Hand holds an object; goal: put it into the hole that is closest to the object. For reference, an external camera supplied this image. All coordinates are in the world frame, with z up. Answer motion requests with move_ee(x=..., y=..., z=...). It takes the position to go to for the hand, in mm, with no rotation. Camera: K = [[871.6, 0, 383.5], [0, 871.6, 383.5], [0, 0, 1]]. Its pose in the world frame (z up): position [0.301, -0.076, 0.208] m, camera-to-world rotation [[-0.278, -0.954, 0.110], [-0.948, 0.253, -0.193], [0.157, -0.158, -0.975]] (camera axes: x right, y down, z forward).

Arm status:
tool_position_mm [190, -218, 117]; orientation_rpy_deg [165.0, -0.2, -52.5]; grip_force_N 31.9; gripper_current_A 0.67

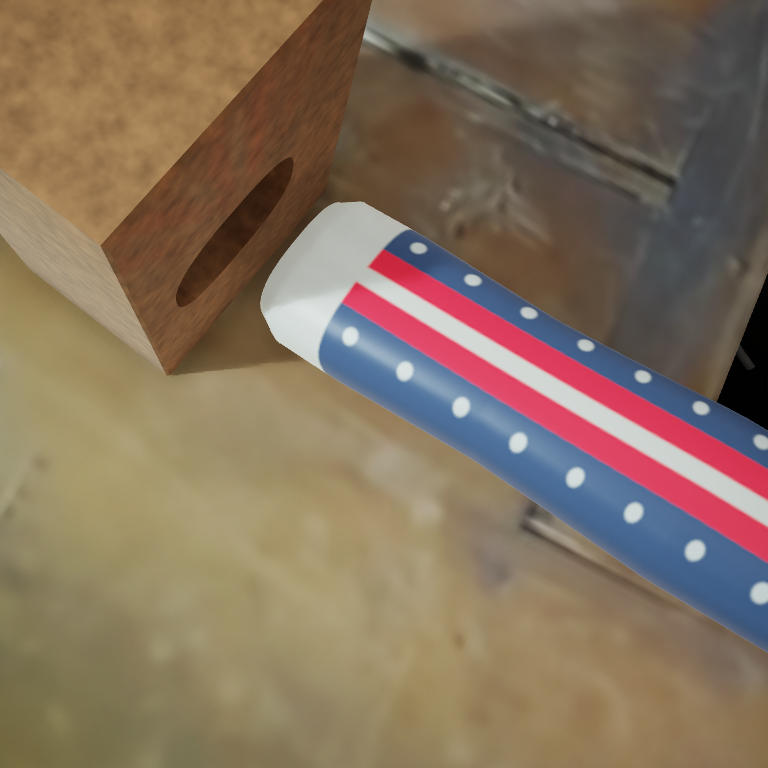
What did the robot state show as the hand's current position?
[190, -218, 117]
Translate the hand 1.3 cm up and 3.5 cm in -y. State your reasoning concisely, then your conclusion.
Now at [190, -218, 117]
Move by [0, -35, 13]
x: 190 + 0 = 190
y: -218 - 35 = -253
z: 117 + 13 = 130
Answer: move_ee(x=190, y=-253, z=130)
